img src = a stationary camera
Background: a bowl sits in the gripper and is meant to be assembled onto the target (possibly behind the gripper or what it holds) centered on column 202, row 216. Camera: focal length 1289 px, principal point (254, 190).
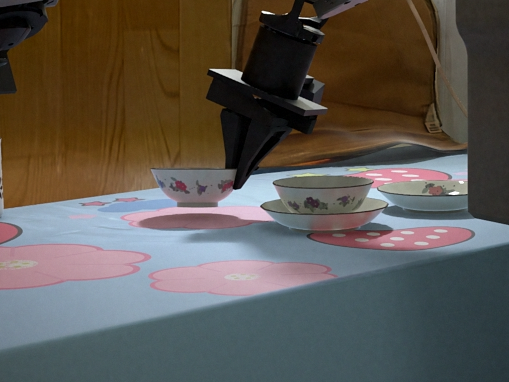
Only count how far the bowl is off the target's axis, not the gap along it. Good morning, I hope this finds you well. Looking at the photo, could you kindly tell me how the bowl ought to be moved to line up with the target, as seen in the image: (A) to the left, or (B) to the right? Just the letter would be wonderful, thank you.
B
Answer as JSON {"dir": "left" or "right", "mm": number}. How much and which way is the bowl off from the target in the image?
{"dir": "left", "mm": 4.3}
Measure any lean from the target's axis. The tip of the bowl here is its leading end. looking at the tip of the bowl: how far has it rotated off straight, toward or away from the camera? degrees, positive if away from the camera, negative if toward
-6.0°
